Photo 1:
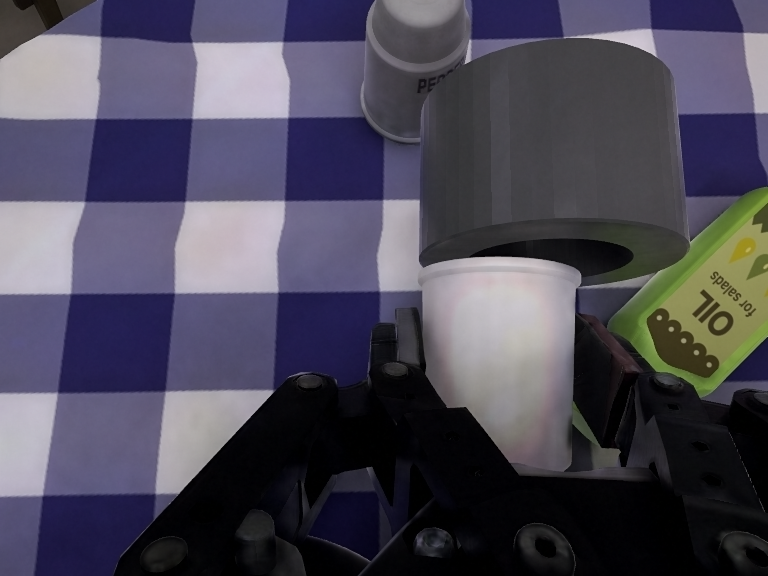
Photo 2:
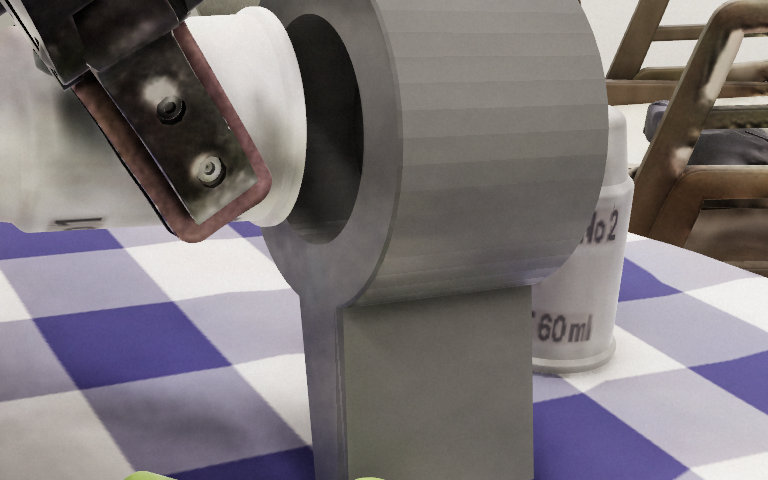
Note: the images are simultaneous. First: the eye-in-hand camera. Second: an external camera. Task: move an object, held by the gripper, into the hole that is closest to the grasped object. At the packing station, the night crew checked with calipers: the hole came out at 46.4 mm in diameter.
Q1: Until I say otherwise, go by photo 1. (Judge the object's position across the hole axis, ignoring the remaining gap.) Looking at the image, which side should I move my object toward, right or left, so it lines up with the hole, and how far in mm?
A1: Right, 13.8 mm
